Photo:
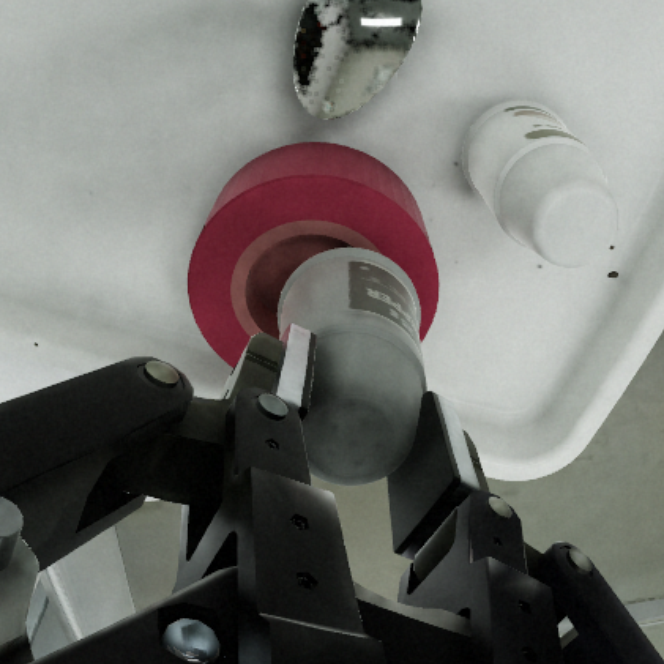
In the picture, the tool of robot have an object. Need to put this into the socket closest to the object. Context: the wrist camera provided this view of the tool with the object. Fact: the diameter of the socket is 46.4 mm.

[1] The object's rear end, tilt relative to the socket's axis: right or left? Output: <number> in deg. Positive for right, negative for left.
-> -1

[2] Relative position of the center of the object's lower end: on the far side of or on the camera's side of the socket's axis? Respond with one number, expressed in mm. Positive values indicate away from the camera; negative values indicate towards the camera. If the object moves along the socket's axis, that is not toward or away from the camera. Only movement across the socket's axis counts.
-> -2.9

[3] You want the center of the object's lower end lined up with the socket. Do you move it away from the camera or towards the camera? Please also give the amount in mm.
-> away, 2.9 mm

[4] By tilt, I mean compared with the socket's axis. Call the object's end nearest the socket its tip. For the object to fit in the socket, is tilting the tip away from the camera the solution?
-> No

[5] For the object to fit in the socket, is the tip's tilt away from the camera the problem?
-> Yes

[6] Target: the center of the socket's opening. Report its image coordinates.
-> (312, 296)

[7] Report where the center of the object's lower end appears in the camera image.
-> (349, 315)

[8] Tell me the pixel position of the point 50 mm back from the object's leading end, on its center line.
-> (350, 390)

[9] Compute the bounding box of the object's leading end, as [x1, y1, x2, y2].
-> [278, 246, 419, 378]

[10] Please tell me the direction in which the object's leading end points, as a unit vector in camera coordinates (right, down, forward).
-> [0.04, -0.38, 0.93]

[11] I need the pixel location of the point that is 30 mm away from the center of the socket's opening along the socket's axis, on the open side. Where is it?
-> (308, 345)

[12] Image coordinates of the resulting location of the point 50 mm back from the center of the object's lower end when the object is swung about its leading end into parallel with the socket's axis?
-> (351, 419)

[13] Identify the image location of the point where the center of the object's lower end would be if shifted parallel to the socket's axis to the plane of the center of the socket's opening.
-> (348, 289)
